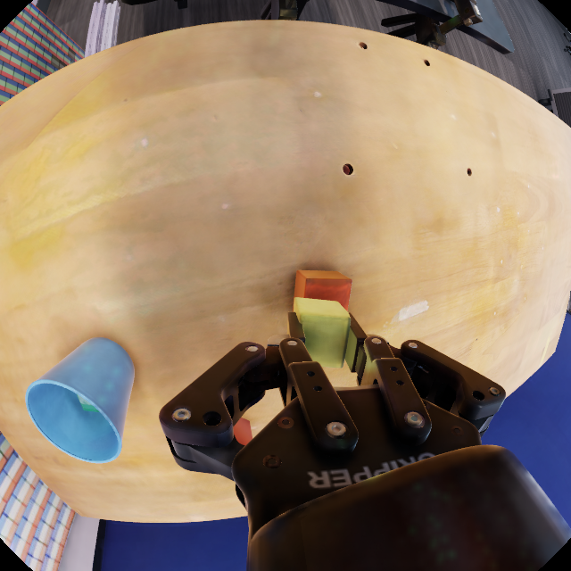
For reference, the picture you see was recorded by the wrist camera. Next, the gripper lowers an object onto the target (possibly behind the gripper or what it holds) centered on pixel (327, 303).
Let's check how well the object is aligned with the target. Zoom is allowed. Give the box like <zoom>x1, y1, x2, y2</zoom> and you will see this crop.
<zoom>200, 240, 360, 400</zoom>
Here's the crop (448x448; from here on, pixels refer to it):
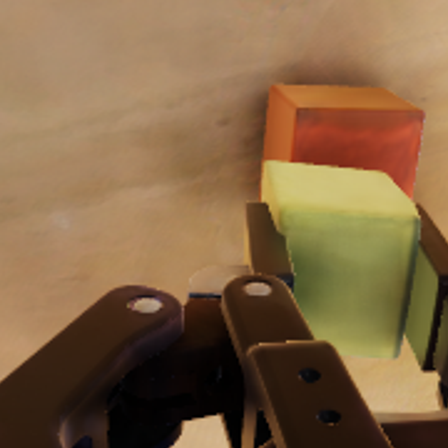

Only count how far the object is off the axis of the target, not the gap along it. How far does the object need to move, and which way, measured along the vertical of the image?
6.1 mm toward the top

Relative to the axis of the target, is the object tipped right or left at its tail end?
left

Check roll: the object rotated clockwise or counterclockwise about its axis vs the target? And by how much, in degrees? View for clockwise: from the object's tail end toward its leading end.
2° counterclockwise

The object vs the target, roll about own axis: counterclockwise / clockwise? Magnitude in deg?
2° counterclockwise

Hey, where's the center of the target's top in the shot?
(355, 177)

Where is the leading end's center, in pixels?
(320, 229)

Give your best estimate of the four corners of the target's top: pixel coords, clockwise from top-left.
(295, 107), (427, 110), (408, 239), (281, 245)

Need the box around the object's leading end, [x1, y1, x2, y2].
[255, 159, 388, 293]

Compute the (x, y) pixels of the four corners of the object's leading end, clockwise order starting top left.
(263, 159), (388, 166), (371, 293), (255, 288)

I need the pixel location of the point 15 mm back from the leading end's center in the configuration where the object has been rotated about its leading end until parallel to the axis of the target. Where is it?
(341, 255)

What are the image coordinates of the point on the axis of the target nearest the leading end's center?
(379, 199)

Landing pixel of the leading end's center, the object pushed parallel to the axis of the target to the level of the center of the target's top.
(300, 204)
